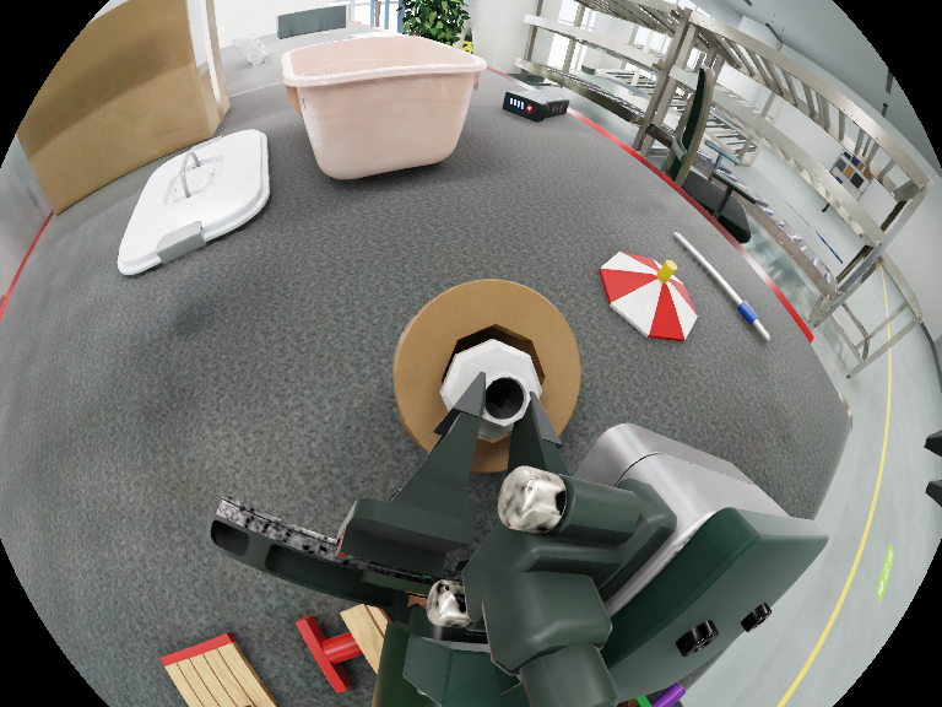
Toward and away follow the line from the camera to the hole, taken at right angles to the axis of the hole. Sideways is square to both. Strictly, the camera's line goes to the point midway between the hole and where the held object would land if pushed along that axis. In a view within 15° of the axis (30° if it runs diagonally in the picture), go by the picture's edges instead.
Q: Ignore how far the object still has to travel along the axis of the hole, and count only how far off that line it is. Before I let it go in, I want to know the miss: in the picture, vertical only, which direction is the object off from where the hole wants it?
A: Down
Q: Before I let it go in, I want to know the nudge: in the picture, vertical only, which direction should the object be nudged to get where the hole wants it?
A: Up
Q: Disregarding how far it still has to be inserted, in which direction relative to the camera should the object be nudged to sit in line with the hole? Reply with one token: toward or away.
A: away
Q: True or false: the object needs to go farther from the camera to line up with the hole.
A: True
